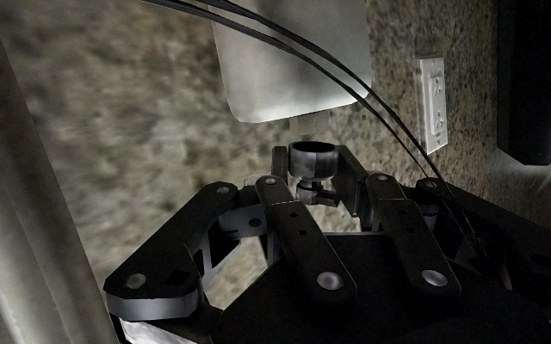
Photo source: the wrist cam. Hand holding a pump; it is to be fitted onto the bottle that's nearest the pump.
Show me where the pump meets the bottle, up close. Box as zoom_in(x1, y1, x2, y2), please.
zoom_in(230, 100, 370, 240)
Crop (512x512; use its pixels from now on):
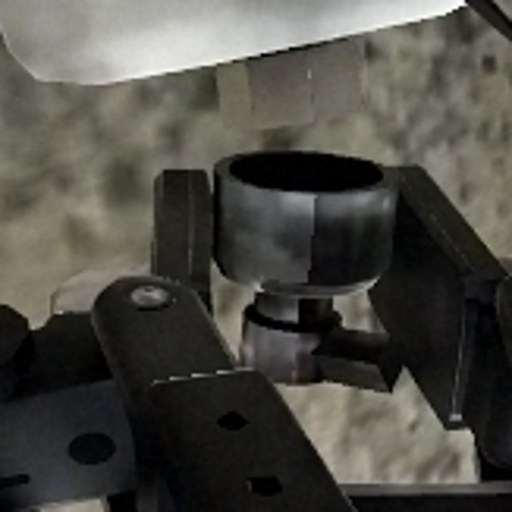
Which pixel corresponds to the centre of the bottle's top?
(297, 116)
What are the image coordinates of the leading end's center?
(305, 167)
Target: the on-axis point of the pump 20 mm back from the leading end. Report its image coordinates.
(293, 300)
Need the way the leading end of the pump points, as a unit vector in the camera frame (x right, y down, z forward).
[0.04, -0.93, -0.36]
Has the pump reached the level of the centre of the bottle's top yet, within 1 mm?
no
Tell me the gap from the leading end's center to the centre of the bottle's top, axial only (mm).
7.6
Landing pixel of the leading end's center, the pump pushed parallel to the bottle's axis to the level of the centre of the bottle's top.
(298, 112)
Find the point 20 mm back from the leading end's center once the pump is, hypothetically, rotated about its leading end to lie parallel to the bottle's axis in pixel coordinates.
(324, 305)
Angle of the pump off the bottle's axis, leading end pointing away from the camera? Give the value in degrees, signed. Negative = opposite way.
-7
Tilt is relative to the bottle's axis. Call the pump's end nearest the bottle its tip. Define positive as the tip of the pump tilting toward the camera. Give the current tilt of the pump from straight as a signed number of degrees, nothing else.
7
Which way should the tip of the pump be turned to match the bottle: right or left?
Left
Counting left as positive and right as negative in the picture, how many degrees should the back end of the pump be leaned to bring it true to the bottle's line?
-12°
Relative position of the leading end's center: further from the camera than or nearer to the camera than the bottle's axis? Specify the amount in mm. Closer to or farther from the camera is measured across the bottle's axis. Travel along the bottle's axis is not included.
Can't tell exactly from this view: probably between 1.0 mm further and 17.0 mm further. A closer look or another angle would help.
